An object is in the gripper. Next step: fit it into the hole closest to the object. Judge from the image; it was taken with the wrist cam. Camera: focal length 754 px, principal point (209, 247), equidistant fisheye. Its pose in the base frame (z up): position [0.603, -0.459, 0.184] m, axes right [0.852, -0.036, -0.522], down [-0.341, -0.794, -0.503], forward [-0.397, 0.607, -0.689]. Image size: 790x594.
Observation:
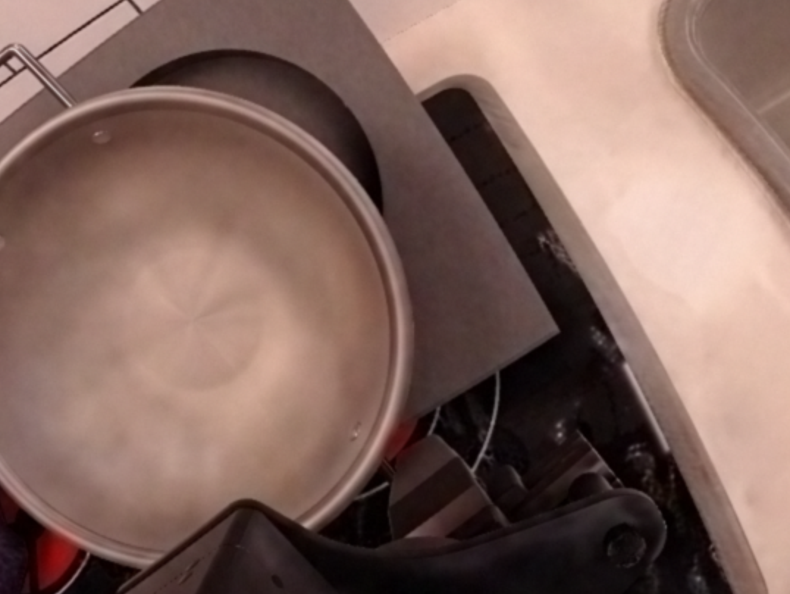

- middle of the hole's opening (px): (222, 206)
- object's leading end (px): (192, 319)
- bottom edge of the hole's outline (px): (222, 363)
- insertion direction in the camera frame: [0.25, -0.06, 0.97]
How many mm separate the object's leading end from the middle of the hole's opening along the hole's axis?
Can't tell exactly when looking along the axis: roughly 2 to 22 mm. A look from the side would settle it.
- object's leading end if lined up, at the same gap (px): (211, 206)
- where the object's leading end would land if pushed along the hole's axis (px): (204, 313)
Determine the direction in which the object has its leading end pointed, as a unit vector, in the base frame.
[-0.18, 0.62, -0.76]
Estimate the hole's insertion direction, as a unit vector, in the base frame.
[-0.15, 0.63, -0.76]
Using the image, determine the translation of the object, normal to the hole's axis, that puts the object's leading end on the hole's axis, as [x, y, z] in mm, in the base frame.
[13.9, 18.9, 12.7]
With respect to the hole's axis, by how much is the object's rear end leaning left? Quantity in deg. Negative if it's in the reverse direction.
-1
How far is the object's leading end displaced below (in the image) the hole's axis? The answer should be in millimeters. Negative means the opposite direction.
26.3
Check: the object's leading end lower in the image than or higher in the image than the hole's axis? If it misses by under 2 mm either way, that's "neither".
lower
